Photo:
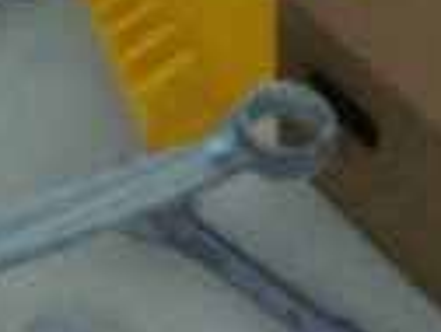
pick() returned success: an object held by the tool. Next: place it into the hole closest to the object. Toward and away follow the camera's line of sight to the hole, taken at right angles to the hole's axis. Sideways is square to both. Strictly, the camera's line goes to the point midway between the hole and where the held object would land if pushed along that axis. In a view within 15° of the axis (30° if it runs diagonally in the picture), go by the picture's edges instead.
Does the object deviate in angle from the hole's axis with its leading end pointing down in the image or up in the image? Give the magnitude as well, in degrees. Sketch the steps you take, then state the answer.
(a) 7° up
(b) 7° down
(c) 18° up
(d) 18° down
Leading end at (326, 113)
50 mm back along its center line: (63, 217)
If it were straight, that would be at (80, 256)
The difference has a component of 42.2 px up in the image
At about 6.68 px/mm, that's 42.2 / 6.68 = 6.3 mm
Its tail end leans asin(6.3 / 50) = 7° that way, so its leading end points down in the image
Answer: b
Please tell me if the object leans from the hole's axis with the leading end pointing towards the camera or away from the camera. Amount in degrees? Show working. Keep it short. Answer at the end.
If it were straight, the object would be seen about 66° from end-on
It's seen about 61° from end-on
Its tail end leans 66 - 61 = 5° towards the camera, so its leading end points away from the camera
Answer: Away, 5°
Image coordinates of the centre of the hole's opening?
(341, 107)
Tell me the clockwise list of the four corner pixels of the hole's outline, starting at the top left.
(309, 59), (379, 126), (376, 156), (308, 90)
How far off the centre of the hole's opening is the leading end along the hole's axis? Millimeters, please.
3.1 mm
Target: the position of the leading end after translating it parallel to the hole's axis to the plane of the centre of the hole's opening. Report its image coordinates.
(339, 105)
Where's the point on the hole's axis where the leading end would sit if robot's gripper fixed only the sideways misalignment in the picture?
(328, 115)
